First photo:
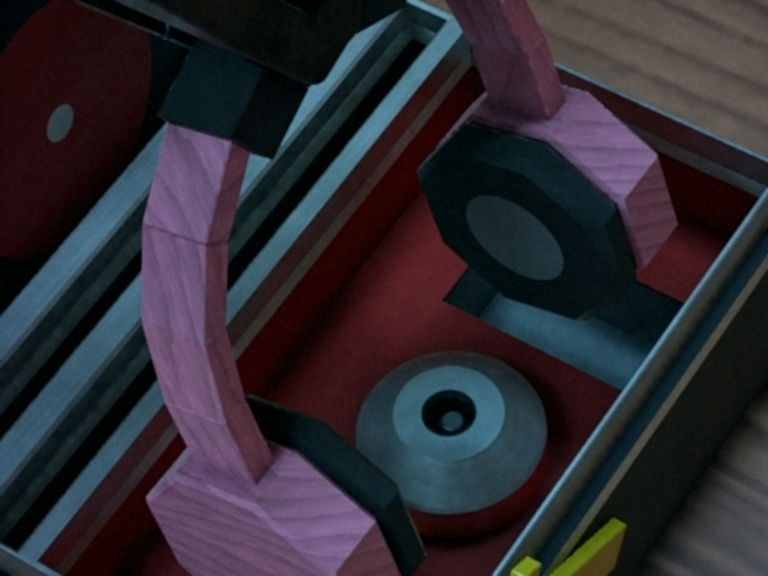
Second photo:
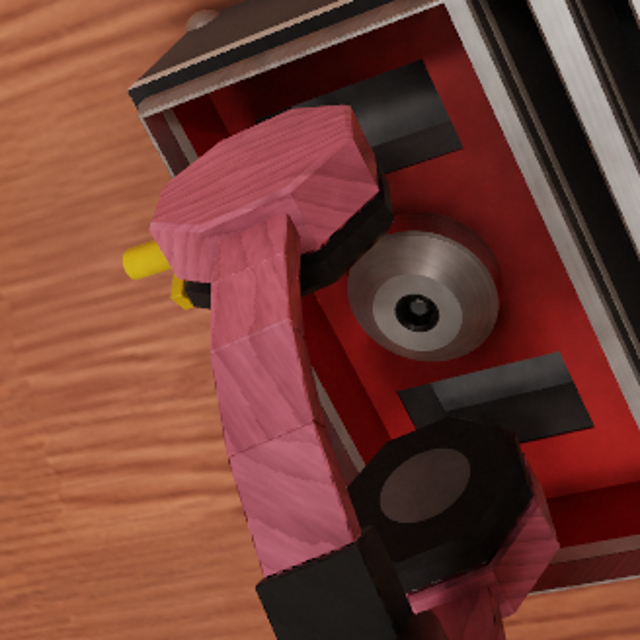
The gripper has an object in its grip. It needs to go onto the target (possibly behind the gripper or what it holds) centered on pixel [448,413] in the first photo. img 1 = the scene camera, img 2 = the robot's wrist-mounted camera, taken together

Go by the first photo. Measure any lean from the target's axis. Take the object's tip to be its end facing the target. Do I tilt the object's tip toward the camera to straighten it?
No.

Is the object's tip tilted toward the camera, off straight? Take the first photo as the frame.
Yes.

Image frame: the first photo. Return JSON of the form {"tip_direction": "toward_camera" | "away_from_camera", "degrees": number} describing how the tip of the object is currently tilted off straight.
{"tip_direction": "toward_camera", "degrees": 11}

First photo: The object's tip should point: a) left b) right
a

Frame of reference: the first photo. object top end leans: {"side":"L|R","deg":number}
{"side":"L","deg":11}

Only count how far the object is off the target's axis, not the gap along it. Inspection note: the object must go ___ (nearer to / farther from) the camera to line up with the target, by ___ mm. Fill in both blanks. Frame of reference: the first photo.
Farther from, 12.4 mm
